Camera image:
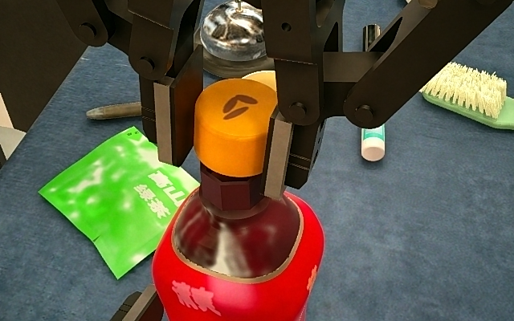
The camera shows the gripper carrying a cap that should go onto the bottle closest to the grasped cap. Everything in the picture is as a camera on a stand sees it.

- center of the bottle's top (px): [234, 158]
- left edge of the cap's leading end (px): [193, 144]
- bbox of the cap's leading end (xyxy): [193, 114, 282, 177]
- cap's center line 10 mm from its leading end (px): [239, 123]
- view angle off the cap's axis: 45.1 degrees
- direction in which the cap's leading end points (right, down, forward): [-0.07, 0.69, 0.72]
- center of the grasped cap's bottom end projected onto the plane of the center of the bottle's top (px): [238, 153]
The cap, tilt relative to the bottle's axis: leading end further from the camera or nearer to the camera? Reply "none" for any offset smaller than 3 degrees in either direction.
none
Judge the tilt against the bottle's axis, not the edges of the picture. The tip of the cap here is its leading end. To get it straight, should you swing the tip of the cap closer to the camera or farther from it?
farther
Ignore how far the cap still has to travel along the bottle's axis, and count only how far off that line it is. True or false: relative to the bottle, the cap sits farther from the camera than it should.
True
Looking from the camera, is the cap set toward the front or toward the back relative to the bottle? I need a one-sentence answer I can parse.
It is set toward the back.
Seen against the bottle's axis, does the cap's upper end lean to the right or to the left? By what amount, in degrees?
4.8 degrees right
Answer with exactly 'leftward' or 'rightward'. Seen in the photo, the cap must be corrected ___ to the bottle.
leftward
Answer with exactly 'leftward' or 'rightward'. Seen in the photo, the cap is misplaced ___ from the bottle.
rightward
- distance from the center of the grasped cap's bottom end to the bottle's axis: 0.27 cm
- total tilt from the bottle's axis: 5.3 degrees
